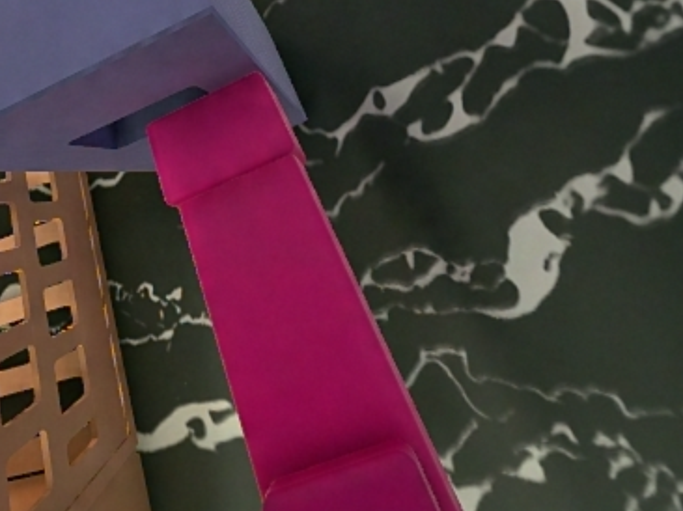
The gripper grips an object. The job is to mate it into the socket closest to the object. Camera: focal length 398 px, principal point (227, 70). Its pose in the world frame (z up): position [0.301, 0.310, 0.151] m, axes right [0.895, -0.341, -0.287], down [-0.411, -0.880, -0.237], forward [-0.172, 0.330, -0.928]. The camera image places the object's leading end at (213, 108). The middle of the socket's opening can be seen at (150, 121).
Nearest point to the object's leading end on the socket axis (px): (153, 131)
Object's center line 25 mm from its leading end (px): (260, 236)

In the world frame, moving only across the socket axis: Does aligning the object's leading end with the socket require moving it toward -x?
Yes

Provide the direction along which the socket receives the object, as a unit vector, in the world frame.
[0.00, 1.00, 0.00]

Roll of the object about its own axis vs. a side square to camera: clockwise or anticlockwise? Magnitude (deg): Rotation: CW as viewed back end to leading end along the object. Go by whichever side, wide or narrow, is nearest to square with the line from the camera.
Anticlockwise, 13.2°
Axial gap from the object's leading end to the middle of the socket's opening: 2 mm
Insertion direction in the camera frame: [-0.34, -0.88, 0.33]

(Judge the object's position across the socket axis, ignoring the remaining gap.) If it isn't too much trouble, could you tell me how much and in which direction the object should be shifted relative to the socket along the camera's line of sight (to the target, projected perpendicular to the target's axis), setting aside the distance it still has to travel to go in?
2 mm away from the camera
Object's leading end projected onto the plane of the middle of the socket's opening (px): (209, 98)

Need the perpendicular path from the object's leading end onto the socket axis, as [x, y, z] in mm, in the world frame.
[-12.4, 0.0, 2.2]
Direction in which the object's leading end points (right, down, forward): [-0.33, -0.81, 0.48]

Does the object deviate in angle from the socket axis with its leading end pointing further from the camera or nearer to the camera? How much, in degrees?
Further, 9.4°

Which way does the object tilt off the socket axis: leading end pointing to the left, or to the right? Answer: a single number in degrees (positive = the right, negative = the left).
+0.4

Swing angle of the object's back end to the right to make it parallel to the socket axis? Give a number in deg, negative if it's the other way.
+0.4

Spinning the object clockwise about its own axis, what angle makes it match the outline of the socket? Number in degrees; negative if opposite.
-1.3

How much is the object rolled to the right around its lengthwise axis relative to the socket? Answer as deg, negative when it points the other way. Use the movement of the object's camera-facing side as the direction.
+1.3
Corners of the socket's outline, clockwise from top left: (63, 144), (194, 84), (225, 101), (117, 149)
